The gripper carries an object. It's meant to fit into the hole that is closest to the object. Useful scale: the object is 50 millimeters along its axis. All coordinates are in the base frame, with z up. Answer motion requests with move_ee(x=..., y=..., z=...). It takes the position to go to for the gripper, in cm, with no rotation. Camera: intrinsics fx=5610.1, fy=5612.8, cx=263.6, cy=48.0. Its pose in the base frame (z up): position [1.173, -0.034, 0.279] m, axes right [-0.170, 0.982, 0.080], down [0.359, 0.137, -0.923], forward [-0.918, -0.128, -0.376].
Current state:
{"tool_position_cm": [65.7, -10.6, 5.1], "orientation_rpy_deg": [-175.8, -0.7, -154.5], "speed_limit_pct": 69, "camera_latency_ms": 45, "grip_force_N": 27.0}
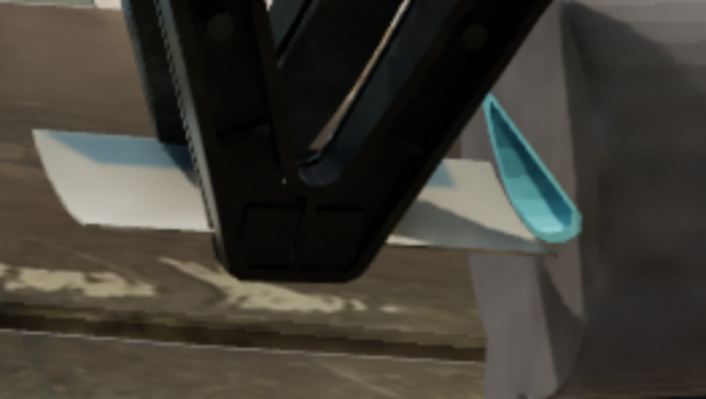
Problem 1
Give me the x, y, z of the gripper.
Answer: [65.7, -10.6, 5.1]

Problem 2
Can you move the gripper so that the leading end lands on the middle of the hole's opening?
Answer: move_ee(x=64.9, y=-10.6, z=5.1)

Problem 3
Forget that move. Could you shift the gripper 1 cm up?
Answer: move_ee(x=65.7, y=-10.6, z=6.1)
